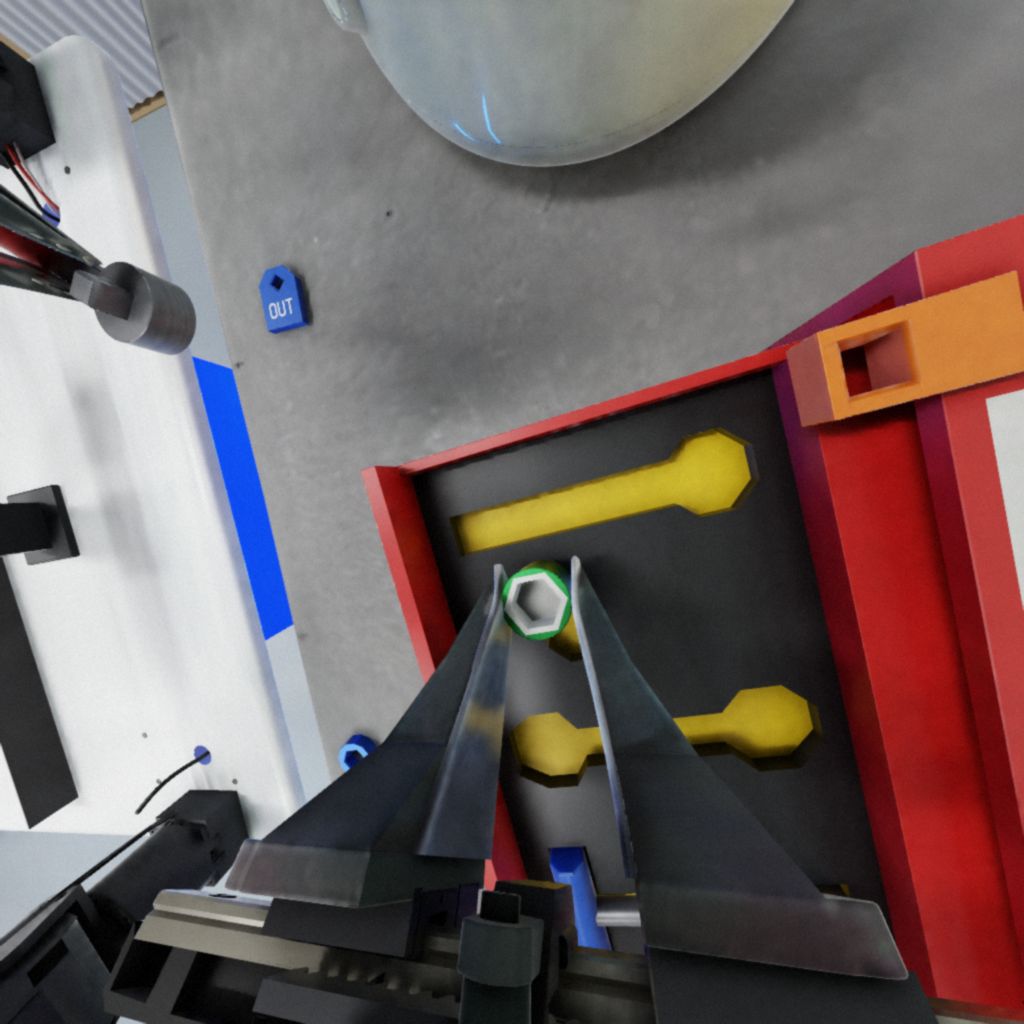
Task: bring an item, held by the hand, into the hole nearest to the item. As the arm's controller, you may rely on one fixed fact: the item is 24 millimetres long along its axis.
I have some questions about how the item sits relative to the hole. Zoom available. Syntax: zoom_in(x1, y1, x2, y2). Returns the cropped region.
zoom_in(400, 480, 680, 760)
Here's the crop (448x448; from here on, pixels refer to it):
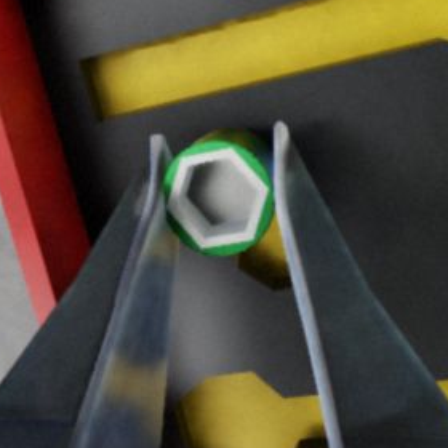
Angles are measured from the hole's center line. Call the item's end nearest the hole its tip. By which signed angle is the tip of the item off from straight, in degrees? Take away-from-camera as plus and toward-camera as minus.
+9°
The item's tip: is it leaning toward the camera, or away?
away
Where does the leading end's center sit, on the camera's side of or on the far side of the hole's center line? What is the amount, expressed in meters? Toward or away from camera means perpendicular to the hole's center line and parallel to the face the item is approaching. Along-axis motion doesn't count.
Camera's side, 0.0154 m
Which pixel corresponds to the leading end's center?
(231, 175)
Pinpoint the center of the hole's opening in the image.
(280, 240)
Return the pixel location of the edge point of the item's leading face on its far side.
(225, 222)
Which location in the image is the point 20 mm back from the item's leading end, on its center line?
(219, 193)
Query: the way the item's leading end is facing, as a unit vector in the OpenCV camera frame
[0.22, 0.04, 0.98]
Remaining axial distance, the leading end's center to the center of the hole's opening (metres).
0.0036 m
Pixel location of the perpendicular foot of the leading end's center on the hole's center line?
(280, 247)
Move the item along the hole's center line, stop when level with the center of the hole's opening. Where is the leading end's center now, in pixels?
(233, 170)
